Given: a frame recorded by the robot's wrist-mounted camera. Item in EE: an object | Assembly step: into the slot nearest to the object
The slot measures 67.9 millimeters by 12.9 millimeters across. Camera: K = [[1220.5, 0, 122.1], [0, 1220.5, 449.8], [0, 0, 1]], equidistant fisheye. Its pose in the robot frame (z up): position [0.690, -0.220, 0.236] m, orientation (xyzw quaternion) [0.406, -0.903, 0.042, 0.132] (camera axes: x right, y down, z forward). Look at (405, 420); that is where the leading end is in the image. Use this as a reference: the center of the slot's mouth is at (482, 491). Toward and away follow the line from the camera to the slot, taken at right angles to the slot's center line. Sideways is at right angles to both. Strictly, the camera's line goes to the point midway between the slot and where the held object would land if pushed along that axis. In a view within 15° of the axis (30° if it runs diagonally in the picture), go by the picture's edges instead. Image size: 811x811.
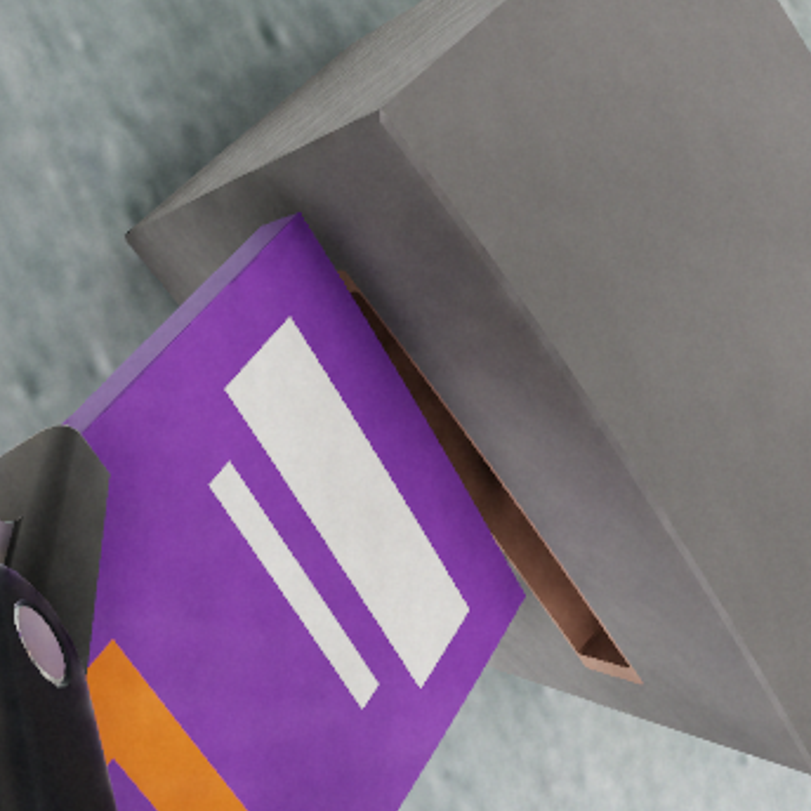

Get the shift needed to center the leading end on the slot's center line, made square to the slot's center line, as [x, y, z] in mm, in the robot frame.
[-16.3, 0.0, -2.9]
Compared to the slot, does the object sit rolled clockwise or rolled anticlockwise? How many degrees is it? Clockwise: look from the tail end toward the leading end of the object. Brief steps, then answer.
Across its leading end, its midline runs from (280, 218) to (507, 596)
Matched to the slot, that would run from (259, 228) to (529, 594)
So it's rolled about 7° clockwise
Final answer: 7 degrees clockwise
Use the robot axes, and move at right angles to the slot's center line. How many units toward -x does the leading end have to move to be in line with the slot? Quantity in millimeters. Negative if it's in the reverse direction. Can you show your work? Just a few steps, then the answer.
Move toward the bottom of the picture ≈ 13.9 mm, along [-0.92, 0.00, 0.39]
Move further from the camera ≈ 9.1 mm, along [-0.39, 0.00, -0.92]
x: 13.9 × -0.92 + 9.1 × -0.39 = -16.3 mm
Final answer: 16.3
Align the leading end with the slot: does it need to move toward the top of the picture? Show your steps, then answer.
Leading end at (405, 420), slot at (482, 491)
Gap along the axis ≈ 4.1 mm
Pushed straight in, it lands at (425, 399)
Its miss has a component of 104.4 px toward the top of the picture
Scale that way ≈ 7.53 px/mm
Offset = 104.4 / 7.53 = 13.9 mm
Final answer: no
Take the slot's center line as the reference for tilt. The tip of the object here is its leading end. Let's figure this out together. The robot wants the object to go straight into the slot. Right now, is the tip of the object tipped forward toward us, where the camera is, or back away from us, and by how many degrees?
Back away from us, 20 degrees.
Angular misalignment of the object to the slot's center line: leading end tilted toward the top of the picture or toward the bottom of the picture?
up
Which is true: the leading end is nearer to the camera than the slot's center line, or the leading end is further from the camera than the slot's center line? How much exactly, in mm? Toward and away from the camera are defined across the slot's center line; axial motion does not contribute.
9.1 mm nearer
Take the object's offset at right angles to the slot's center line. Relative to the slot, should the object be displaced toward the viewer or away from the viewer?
Away from the viewer
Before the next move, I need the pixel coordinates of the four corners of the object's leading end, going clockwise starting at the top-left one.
(260, 225), (301, 210), (527, 595), (487, 597)
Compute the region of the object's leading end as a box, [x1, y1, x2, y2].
[260, 210, 527, 597]
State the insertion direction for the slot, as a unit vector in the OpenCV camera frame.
[0.72, -0.67, 0.18]
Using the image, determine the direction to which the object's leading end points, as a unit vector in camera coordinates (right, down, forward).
[0.58, -0.62, 0.53]
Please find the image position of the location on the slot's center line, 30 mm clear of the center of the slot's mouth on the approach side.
(332, 647)
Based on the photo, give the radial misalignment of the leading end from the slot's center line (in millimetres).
16.6
